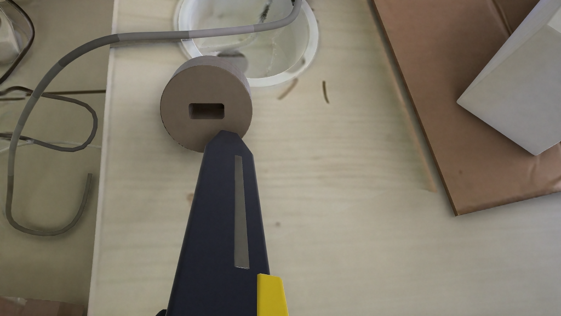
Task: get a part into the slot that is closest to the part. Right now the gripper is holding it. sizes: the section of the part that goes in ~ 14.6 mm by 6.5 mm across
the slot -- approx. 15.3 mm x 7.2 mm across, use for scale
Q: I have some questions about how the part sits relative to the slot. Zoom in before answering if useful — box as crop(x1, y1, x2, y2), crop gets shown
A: crop(150, 50, 300, 200)
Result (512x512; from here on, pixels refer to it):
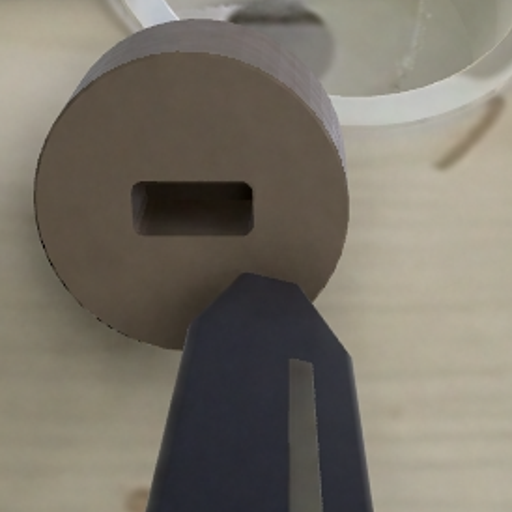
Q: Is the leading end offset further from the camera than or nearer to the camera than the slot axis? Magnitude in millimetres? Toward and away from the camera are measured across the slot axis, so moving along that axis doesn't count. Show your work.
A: Leading end at [269, 286], slot at [192, 209]
Gap along the axis ≈ 4.6 mm
Pushed straight in, it lands at [270, 274]
Its miss has a component of 52.9 px further from the camera
Scale that way ≈ 7.4 px/mm
Offset = 52.9 / 7.4 = 7.1 mm
=> further, 7.1 mm
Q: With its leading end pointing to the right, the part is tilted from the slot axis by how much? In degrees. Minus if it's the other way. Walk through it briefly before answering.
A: Leading end at [269, 286]
50 mm back along its center line: [260, 468]
If it were straight, that would be at [257, 459]
The difference has a component of 4.4 px to the right
At about 10.36 px/mm, that's 4.4 / 10.36 = 0.4 mm
Its back end leans asin(0.4 / 50) = 0° that way
=> 0
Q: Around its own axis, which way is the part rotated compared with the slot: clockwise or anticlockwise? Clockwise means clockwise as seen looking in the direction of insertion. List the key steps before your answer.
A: Across its leading end, its midline runs from [235, 278] to [302, 294]
Matched to the slot, that would run from [234, 286] to [303, 286]
So it's rolled about 15° clockwise
=> clockwise
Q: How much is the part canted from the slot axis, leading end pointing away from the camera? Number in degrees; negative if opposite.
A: -1
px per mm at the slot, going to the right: 8.0
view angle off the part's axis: 21°
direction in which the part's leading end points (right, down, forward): [-0.09, -0.40, 0.91]
